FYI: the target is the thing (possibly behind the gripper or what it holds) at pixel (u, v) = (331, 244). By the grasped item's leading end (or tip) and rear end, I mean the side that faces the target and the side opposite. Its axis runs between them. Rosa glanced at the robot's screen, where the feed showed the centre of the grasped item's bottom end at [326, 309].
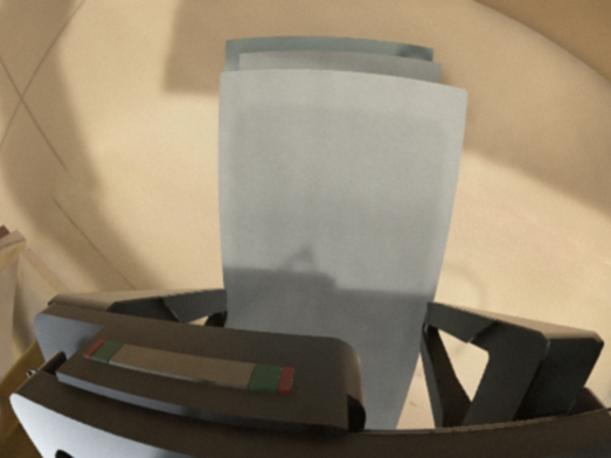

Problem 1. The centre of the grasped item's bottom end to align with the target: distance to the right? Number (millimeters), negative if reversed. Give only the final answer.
0
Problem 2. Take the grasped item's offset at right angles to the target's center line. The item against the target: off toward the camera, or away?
away
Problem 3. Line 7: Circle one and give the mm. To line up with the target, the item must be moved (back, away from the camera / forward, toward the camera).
Forward, toward the camera, 14 mm
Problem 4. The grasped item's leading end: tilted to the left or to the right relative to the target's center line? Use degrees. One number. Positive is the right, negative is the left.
+1
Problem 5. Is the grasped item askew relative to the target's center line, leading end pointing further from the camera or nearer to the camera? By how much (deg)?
further, 5°
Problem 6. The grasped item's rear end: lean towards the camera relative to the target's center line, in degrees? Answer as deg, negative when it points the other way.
+5
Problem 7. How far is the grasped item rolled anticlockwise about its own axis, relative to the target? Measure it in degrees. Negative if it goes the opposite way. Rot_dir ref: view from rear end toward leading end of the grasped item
-1
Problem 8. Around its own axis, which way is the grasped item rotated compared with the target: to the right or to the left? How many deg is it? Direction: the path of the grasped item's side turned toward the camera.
right, 1°
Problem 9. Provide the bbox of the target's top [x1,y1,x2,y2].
[238, 52, 443, 376]
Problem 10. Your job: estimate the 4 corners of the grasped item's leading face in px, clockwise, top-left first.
[222, 72], [465, 89], [389, 444], [245, 432]
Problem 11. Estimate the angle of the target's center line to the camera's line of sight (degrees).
24°
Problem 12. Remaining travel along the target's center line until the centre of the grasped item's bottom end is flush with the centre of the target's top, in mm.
32 mm
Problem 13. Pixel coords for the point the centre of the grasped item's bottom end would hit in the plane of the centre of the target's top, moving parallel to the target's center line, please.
[329, 271]
